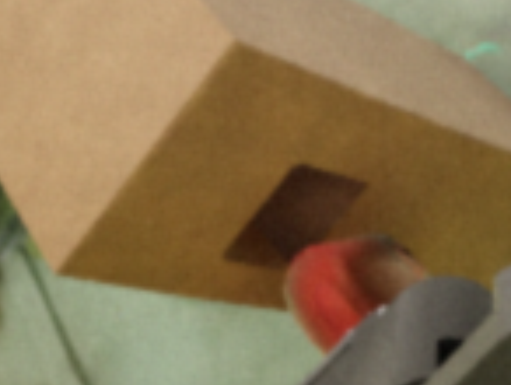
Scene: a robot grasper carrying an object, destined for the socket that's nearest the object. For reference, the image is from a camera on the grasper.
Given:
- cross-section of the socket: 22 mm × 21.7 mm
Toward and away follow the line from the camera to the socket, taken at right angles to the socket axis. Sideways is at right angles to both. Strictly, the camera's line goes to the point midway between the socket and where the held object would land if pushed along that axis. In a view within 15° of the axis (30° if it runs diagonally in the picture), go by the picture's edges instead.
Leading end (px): (320, 253)
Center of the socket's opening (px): (295, 220)
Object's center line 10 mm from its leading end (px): (356, 294)
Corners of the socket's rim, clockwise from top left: (296, 161), (369, 183), (295, 273), (218, 259)
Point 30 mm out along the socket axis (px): (401, 342)
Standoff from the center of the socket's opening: 0.0044 m
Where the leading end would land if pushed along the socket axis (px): (306, 236)
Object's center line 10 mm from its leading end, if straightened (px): (354, 292)
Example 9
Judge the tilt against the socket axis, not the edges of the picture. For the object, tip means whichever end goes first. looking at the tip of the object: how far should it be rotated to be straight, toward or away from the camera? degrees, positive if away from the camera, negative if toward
+9°
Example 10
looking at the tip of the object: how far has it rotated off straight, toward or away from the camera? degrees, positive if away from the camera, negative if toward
-9°
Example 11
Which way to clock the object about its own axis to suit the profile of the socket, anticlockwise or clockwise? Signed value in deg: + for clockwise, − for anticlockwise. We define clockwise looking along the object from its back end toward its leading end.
12
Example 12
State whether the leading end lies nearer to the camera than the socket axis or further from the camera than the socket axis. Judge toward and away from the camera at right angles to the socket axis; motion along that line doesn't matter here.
Further
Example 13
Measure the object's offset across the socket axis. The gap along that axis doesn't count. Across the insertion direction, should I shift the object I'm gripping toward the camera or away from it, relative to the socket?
I should shift it toward the camera.
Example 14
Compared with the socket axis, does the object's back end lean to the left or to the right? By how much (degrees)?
1° right
